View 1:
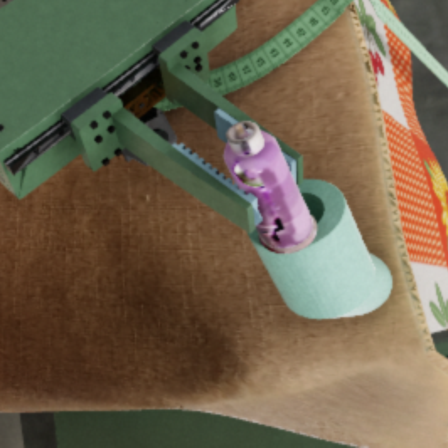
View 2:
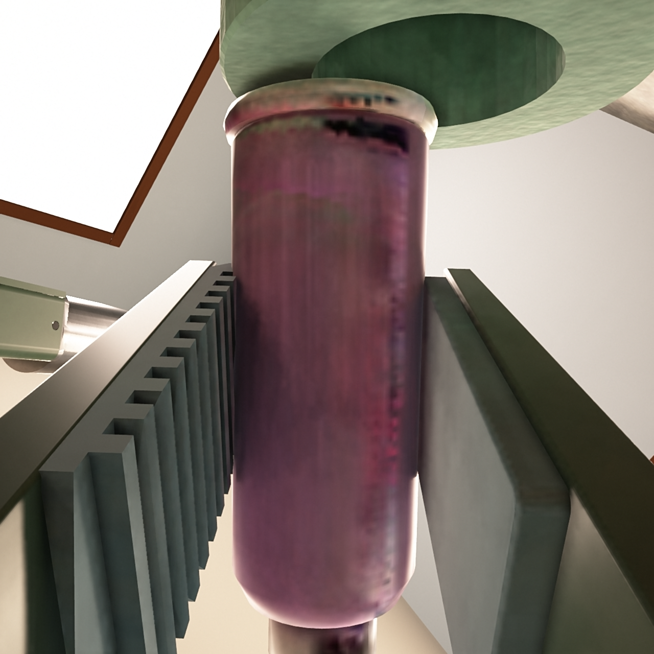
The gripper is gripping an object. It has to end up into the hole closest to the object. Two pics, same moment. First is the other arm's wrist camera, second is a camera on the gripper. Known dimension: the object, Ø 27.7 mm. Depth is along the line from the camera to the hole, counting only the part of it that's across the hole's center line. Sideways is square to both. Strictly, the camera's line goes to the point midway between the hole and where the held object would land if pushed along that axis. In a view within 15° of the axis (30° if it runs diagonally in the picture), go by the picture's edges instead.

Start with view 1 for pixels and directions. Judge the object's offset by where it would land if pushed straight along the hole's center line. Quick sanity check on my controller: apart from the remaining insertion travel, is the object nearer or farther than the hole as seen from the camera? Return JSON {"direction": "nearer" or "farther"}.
{"direction": "nearer"}

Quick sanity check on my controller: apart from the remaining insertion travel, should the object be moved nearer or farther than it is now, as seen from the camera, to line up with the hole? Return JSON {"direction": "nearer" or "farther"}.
{"direction": "farther"}

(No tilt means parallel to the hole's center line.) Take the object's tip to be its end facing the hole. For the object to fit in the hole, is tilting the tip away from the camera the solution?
No

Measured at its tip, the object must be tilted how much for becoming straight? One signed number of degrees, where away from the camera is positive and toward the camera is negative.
-2°

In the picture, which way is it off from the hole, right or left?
left

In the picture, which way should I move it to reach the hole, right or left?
right

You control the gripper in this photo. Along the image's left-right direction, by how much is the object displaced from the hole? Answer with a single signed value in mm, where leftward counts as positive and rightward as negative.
+6.7 mm

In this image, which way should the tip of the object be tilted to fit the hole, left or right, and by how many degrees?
Right, 2 degrees

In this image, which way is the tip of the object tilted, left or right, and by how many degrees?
Left, 2 degrees
